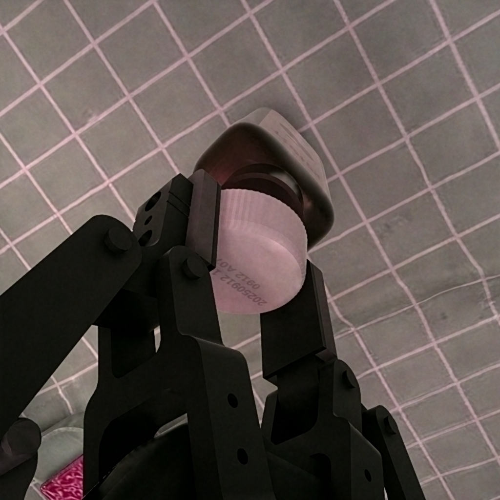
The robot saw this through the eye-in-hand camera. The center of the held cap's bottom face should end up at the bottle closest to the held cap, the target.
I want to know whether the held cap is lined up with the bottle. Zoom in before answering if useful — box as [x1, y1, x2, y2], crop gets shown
[160, 100, 380, 320]
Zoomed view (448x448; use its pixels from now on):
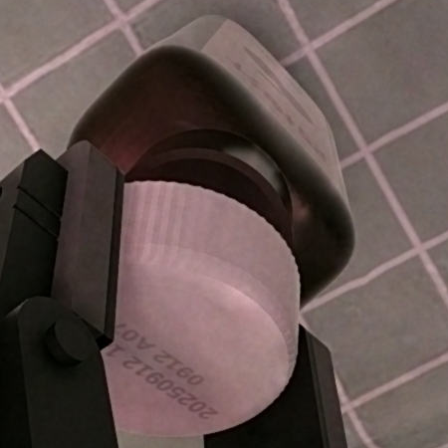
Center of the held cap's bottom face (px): [165, 282]
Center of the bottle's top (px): [194, 246]
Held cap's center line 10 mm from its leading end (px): [158, 330]
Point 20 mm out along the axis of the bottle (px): [183, 281]
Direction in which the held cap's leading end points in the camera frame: [0.09, -0.73, 0.68]
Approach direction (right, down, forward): [0.10, -0.33, 0.94]
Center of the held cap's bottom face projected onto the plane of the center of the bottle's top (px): [180, 245]

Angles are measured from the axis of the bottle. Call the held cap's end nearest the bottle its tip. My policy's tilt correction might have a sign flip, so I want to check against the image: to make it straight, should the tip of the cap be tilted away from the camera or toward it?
The tip should be tilted away from the camera.

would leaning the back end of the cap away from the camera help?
no
